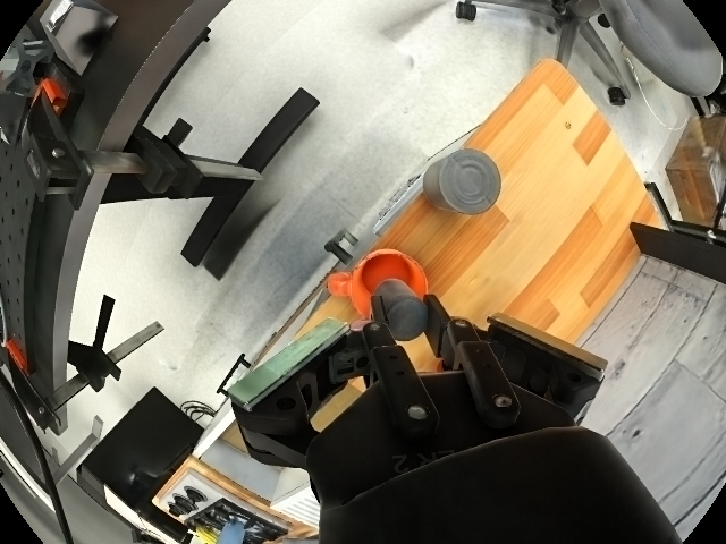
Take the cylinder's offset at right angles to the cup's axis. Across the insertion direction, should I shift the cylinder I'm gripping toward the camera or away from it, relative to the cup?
I should shift it toward the camera.
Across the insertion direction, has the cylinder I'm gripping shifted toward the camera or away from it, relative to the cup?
It has shifted away from the camera.
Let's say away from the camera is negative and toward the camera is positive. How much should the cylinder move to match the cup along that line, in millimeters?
+5.1 mm
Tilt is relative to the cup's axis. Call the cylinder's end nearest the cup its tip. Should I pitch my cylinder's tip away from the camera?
No.
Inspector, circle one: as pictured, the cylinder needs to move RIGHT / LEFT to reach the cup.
Left
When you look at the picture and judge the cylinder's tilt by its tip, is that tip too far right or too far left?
The tip is too far left.
